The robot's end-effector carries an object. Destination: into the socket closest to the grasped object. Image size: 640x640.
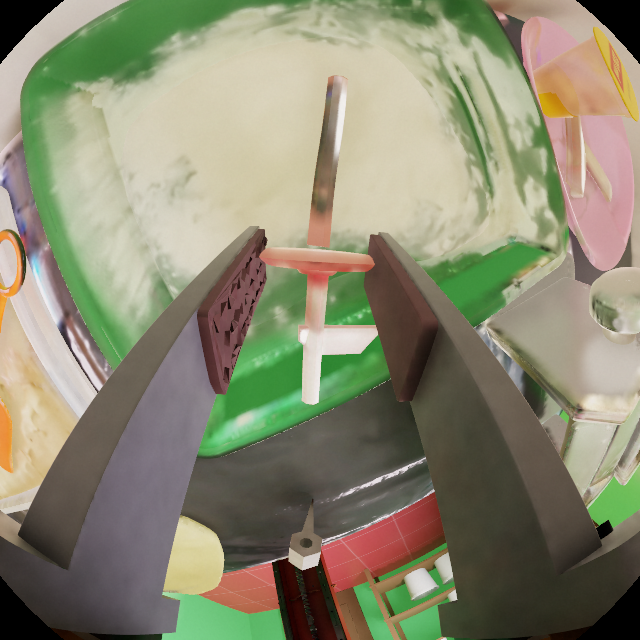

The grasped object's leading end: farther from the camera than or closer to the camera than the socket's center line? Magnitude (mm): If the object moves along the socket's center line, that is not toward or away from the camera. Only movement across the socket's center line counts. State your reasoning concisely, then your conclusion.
Leading end at (310, 400), socket at (306, 543)
Gap along the axis ≈ 117.6 mm
Pushed straight in, it lands at (296, 548)
Its miss has a component of 6.4 px closer to the camera
Scale that way ≈ 1.24 px/mm
Offset = 6.4 / 1.24 = 5.2 mm
Final answer: Closer, 5.2 mm
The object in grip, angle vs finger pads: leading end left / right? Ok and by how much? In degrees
Left, 1 degree
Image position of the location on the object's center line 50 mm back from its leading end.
(319, 268)
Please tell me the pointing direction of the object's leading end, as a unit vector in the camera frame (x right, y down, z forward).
[-0.08, 0.96, 0.28]
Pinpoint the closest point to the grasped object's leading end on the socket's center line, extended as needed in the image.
(324, 395)
